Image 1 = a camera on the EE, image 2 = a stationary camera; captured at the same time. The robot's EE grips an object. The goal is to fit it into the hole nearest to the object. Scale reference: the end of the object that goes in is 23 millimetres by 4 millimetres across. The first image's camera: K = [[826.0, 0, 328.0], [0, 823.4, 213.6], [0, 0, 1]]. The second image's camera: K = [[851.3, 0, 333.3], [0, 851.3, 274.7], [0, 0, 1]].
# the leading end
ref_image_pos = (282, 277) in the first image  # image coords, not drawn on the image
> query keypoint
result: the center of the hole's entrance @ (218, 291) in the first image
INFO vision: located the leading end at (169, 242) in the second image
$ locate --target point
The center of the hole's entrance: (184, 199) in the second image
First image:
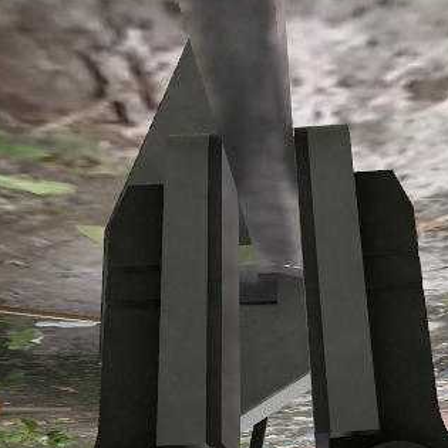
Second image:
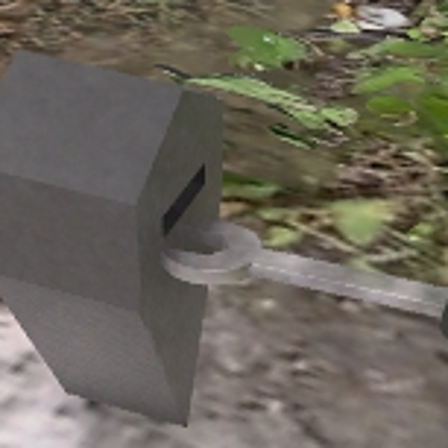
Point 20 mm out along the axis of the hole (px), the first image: (209, 269)
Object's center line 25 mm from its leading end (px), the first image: (277, 251)
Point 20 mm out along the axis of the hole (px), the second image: (264, 219)
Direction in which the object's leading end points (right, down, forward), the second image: [-0.97, -0.21, 0.15]
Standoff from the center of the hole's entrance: 2.1 mm
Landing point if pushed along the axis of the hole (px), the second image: (160, 239)
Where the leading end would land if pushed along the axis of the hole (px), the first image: (282, 279)
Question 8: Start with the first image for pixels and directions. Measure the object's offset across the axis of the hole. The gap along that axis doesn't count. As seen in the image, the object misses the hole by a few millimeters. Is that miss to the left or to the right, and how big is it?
To the right, 13.8 mm
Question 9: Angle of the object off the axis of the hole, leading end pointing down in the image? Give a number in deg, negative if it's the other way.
-2
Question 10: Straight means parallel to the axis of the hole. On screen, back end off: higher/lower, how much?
Lower, 2°
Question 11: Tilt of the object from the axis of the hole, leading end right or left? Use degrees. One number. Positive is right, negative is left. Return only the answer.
1
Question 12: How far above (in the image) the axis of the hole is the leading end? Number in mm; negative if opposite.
2.7
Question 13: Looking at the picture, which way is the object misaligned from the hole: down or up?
Up
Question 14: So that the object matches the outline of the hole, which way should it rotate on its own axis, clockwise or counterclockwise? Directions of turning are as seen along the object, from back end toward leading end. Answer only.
Counterclockwise
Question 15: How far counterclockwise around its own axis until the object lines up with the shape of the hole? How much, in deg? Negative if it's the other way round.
8
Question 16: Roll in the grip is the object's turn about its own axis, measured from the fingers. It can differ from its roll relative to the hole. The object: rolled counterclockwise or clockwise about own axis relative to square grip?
Clockwise
